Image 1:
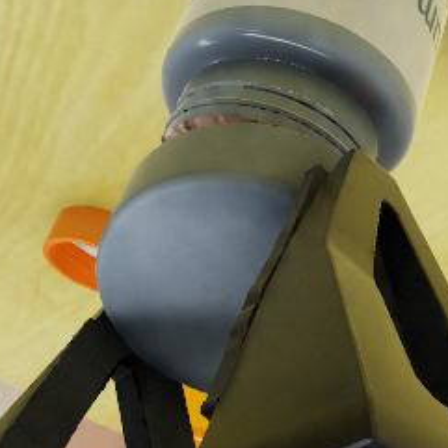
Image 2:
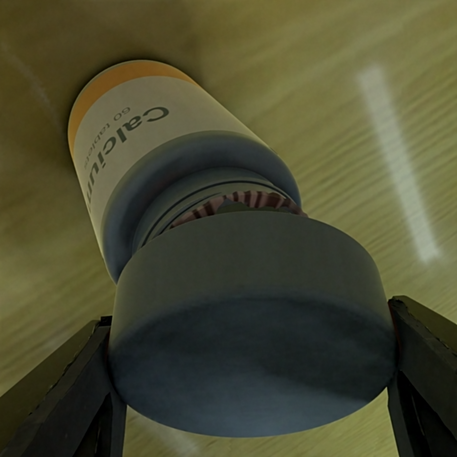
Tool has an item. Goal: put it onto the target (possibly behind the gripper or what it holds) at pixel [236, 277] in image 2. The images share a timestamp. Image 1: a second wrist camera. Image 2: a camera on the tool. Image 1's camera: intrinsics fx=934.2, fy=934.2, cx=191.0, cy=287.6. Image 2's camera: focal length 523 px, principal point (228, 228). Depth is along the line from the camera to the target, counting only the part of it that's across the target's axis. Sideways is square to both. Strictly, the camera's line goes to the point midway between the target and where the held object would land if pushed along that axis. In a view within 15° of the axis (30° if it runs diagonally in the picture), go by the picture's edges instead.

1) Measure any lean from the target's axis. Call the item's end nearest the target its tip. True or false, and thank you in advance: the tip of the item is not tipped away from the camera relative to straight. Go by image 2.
True

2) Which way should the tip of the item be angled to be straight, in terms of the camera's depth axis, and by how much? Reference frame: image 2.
Away from the camera, 5°

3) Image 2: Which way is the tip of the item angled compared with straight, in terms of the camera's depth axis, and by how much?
Toward the camera, 5°

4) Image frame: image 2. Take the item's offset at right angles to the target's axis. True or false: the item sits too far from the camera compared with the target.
False

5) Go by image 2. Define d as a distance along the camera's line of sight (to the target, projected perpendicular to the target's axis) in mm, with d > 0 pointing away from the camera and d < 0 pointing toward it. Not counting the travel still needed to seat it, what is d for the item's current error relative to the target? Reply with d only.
-2.6

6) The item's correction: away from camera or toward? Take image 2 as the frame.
Away from the camera.

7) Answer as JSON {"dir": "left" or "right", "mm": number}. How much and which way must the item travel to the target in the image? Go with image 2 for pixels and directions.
{"dir": "right", "mm": 1.0}

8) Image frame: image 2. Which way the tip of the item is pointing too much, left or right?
It points too much to the right.
